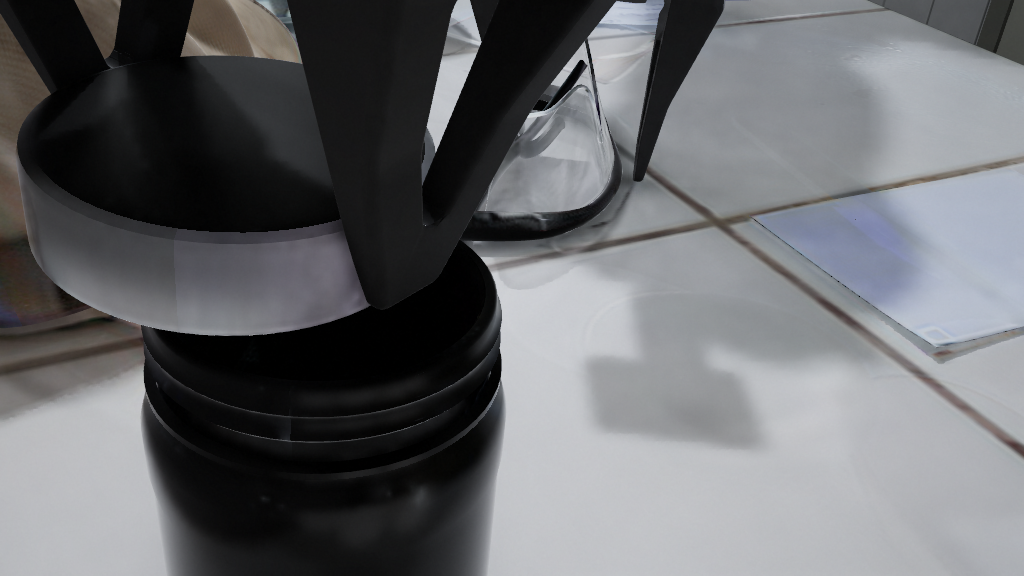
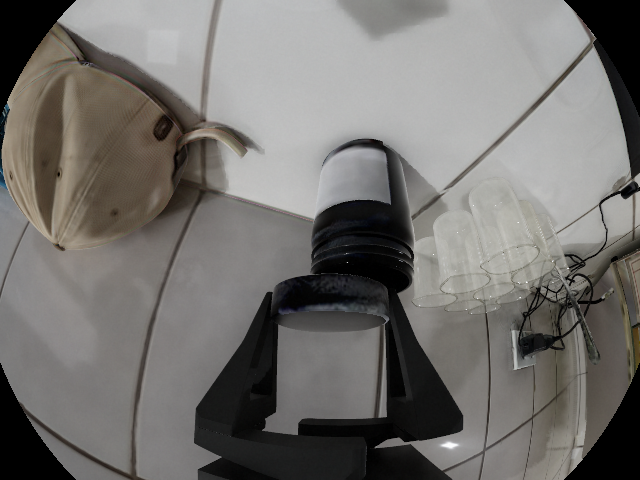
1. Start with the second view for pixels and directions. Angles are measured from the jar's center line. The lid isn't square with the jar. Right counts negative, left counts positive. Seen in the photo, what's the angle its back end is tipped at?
-4.2°

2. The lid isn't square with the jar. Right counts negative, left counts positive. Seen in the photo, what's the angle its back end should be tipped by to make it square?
4.2°

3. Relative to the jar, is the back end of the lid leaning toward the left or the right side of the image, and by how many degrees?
Toward the right side, 4.2 degrees

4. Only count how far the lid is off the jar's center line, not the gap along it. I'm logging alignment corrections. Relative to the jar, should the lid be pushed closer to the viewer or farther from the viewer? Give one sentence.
It should be pushed closer to the viewer.

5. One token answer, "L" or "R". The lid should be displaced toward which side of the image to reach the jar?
R
